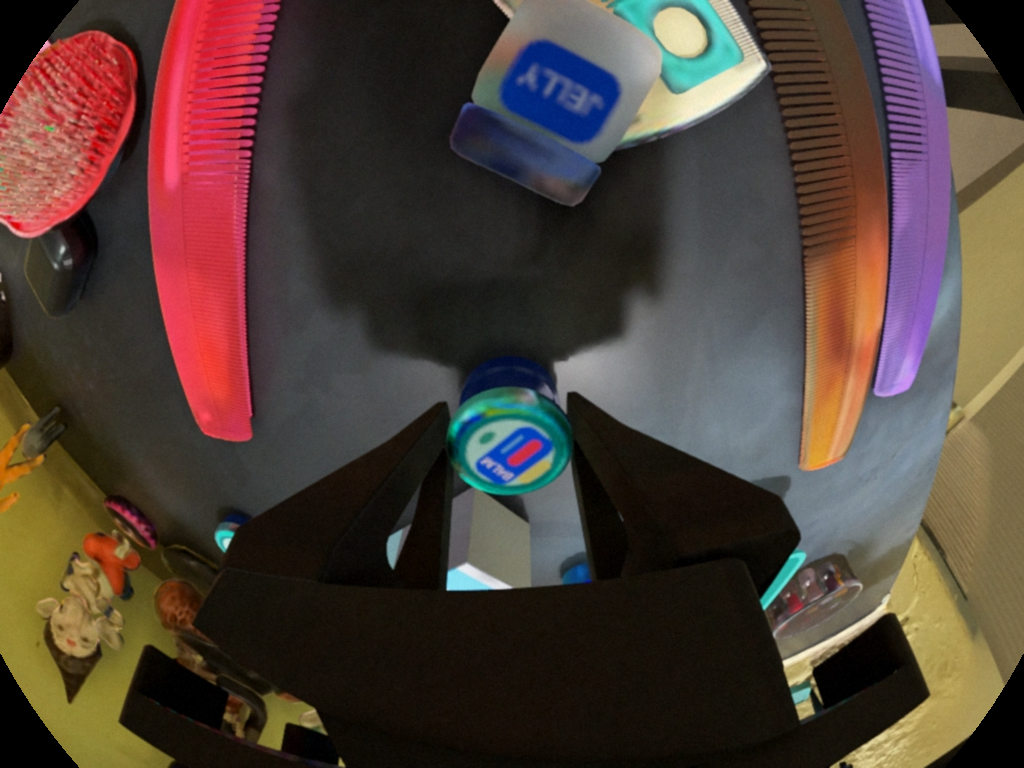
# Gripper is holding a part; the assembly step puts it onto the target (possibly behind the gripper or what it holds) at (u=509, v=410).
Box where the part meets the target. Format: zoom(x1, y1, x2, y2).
zoom(410, 310, 640, 540)
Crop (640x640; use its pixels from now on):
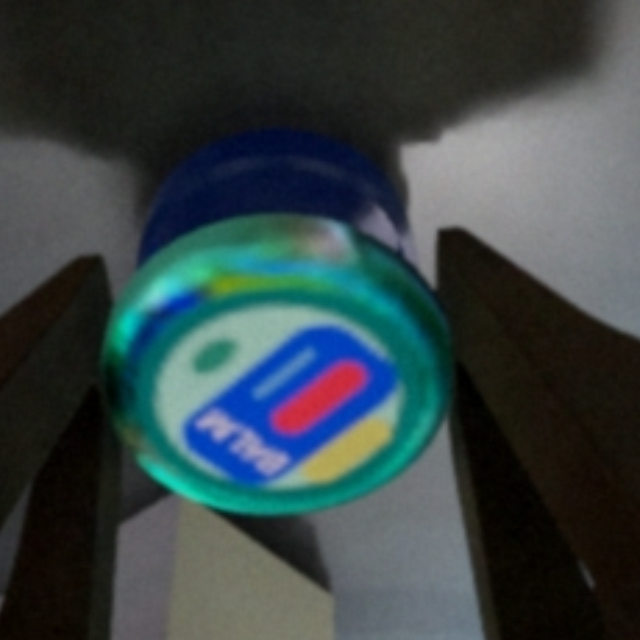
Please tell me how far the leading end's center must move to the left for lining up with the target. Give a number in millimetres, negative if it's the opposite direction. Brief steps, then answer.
Leading end at [278, 360], target at [277, 278]
Gap along the axis ≈ 20.2 mm
Pushed straight on, it lands at [280, 250]
Its miss has a component of 2.6 px to the right
Scale that way ≈ 8.27 px/mm
Offset = 2.6 / 8.27 = 0.3 mm
Answer: 0.3
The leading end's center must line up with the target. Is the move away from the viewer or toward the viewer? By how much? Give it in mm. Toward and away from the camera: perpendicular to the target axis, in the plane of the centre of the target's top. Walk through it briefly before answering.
Leading end at [278, 360], target at [277, 278]
Gap along the axis ≈ 20.2 mm
Pushed straight on, it lands at [280, 250]
Its miss has a component of 28.1 px toward the viewer
Scale that way ≈ 6.73 px/mm
Offset = 28.1 / 6.73 = 4.2 mm
Answer: away, 4.2 mm
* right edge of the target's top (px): [420, 282]
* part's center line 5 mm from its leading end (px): [278, 391]
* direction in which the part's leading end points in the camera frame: [-0.02, -0.53, 0.85]
